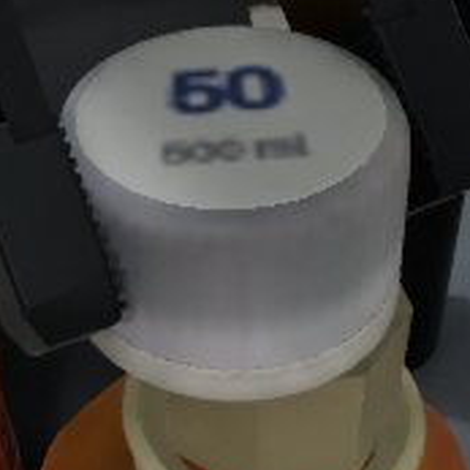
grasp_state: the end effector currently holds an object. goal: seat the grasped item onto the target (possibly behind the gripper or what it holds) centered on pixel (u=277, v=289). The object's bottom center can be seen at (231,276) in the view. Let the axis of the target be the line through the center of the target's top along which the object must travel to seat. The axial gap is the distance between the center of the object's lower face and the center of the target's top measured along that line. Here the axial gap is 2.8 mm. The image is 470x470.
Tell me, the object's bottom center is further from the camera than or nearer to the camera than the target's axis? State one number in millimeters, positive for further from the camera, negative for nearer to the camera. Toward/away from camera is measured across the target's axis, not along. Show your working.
Bottom at (231,276), target at (277,289)
Gap along the axis ≈ 2.8 mm
Pushed straight on, it lands at (231,295)
Its miss has a component of 8.9 px nearer to the camera
Scale that way ≈ 7.1 px/mm
Offset = 8.9 / 7.1 = 1.3 mm
=> -1.3
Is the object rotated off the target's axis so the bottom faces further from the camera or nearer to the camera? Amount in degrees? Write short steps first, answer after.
Bottom at (231,276)
20 mm back along its center line: (227,115)
If it were straight, that would be at (234,118)
The difference has a component of 2.4 px further from the camera
At about 6.72 px/mm, that's 2.4 / 6.72 = 0.4 mm
Its upper end leans asin(0.4 / 20) = 1° that way, so its bottom points nearer to the camera
=> 1° nearer
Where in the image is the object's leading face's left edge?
(73,270)
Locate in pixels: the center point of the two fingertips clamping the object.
(266,271)
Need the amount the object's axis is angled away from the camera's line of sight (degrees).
46
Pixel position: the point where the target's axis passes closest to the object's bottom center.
(278,269)
